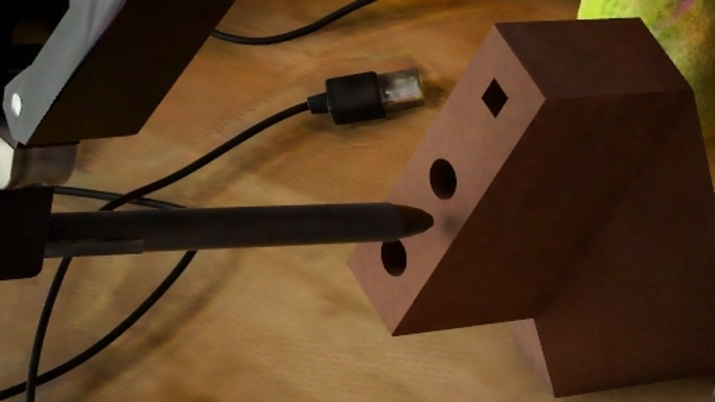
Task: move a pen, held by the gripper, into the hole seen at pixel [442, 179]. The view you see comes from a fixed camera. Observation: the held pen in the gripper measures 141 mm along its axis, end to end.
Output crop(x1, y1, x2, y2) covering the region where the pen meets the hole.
crop(310, 140, 500, 330)
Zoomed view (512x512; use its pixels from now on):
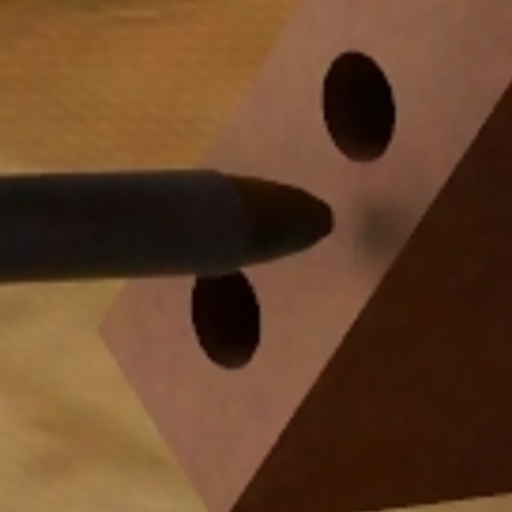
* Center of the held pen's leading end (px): [326, 218]
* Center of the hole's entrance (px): [358, 107]
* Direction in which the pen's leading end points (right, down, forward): [0.82, -0.02, 0.57]
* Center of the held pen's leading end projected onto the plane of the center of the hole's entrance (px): [350, 216]
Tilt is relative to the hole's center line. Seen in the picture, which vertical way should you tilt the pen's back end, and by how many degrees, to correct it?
Down, 3°
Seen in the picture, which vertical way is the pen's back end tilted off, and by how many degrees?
Up, 3°
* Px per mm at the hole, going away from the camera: 7.0
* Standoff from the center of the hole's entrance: 2.9 mm
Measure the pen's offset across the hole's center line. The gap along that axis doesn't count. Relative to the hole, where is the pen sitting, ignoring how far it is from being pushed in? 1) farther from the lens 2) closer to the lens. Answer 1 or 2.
1
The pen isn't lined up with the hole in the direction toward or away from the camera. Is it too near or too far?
Too far
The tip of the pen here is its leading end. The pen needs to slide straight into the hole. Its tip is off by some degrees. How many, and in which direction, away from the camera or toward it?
3 degrees, toward the camera.
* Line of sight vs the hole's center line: 50°
